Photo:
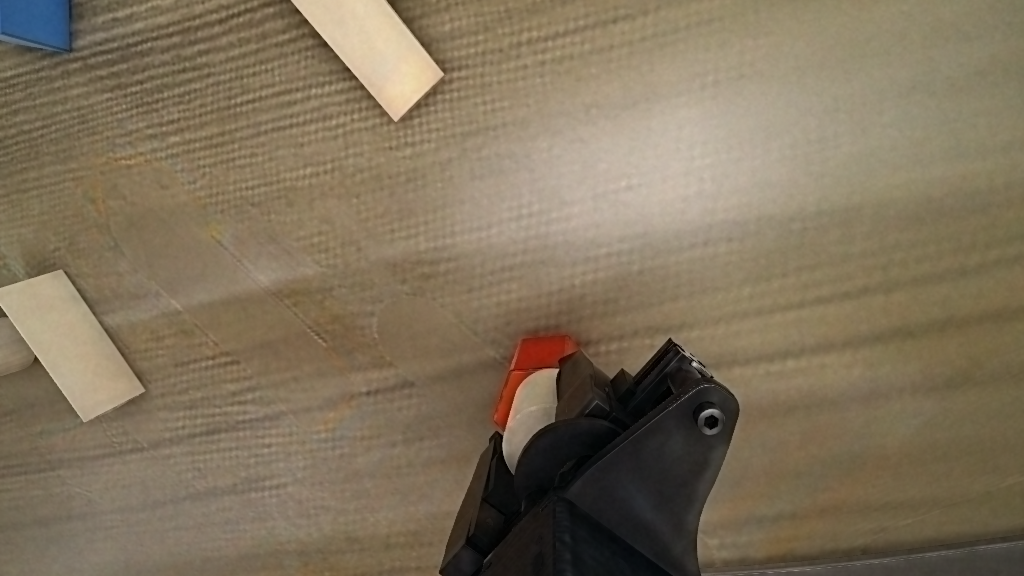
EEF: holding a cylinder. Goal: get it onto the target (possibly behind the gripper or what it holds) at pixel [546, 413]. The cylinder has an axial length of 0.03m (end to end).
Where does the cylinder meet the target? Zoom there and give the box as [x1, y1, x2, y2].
[480, 280, 740, 540]
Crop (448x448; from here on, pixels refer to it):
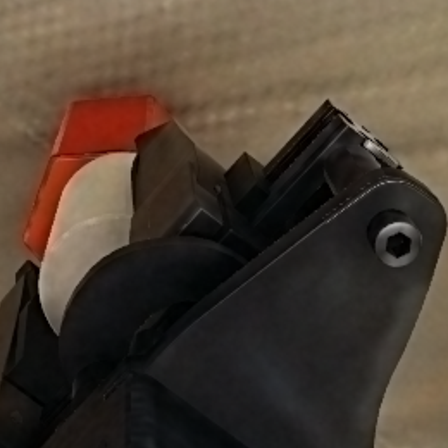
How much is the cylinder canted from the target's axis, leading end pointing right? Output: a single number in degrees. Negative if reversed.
0
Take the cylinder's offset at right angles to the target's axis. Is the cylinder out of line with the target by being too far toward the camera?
Yes
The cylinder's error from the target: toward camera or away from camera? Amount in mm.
Toward camera, 8 mm.
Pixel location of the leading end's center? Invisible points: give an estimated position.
(128, 218)
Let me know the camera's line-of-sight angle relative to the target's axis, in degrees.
26
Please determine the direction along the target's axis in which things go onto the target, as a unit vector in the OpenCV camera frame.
[0.13, -0.20, 0.97]
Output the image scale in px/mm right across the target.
4.5
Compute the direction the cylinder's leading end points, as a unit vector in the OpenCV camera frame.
[0.12, -0.20, 0.97]
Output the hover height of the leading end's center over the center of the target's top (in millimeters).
10
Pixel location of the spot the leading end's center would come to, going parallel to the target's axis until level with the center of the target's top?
(130, 198)
